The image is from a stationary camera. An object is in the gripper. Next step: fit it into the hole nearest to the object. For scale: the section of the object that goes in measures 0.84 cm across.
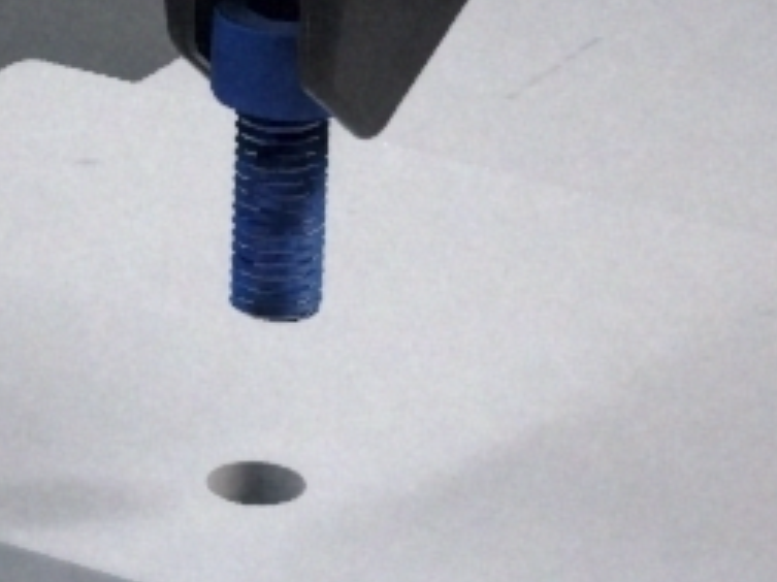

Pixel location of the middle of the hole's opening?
(256, 482)
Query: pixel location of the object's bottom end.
(275, 304)
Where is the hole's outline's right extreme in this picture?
(305, 485)
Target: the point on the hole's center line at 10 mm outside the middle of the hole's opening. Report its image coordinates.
(261, 383)
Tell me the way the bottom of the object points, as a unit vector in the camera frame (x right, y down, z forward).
[-0.04, 0.90, 0.44]
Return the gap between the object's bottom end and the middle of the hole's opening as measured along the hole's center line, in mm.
19.3 mm
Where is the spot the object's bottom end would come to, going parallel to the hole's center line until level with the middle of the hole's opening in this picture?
(264, 499)
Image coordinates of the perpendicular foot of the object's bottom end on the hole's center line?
(266, 288)
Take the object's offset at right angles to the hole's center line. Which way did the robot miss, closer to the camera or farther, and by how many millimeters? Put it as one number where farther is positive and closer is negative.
-3.4 mm
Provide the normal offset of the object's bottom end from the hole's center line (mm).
3.6 mm
